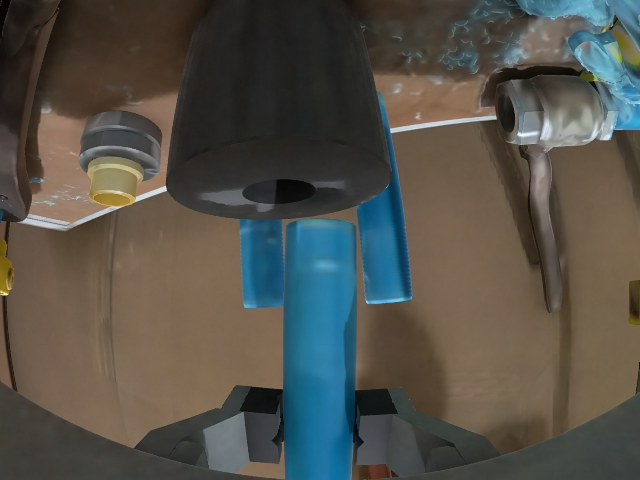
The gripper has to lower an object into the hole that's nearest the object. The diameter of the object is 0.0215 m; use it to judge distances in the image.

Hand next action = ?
Tilt the object's back end 5° to the right, pivoting on its leading end. Shift the object 12.0 mm to the left and 2.7 mm nearer to the camera. Then push it straight in.
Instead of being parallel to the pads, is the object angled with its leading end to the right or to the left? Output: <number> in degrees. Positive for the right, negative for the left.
0
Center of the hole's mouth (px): (279, 193)
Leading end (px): (321, 226)
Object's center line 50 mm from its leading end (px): (319, 391)
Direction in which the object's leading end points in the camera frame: [0.01, -0.98, 0.19]
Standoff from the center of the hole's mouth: 10.7 mm
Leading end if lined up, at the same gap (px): (280, 227)
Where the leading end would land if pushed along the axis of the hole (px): (318, 193)
